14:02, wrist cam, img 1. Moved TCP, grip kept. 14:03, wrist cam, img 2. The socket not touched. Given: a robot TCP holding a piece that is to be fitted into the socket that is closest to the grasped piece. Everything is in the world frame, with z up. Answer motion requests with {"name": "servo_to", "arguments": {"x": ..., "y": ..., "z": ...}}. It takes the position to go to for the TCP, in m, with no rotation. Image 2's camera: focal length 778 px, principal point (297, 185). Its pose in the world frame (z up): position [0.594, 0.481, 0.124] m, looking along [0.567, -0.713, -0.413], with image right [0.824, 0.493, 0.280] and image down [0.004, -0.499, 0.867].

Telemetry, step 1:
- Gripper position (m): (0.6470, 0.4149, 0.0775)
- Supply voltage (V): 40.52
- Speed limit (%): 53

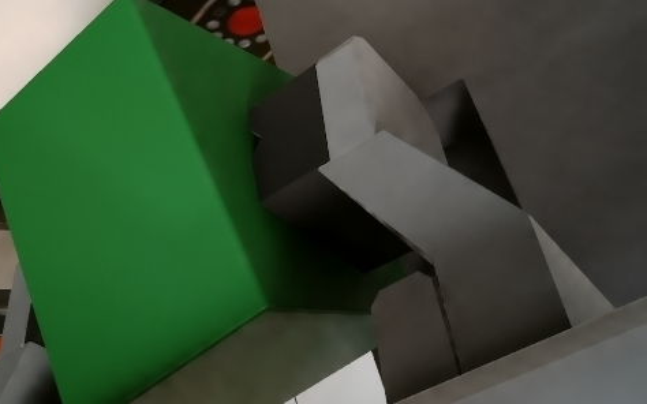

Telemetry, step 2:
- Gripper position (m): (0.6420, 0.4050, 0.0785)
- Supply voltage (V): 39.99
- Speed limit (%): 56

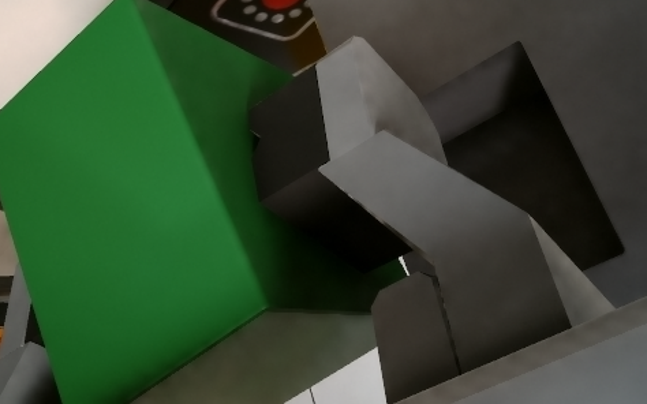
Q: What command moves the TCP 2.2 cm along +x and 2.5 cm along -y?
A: {"name": "servo_to", "arguments": {"x": 0.6640, "y": 0.3800, "z": 0.0785}}

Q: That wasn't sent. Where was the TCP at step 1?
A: (0.6470, 0.4149, 0.0775)
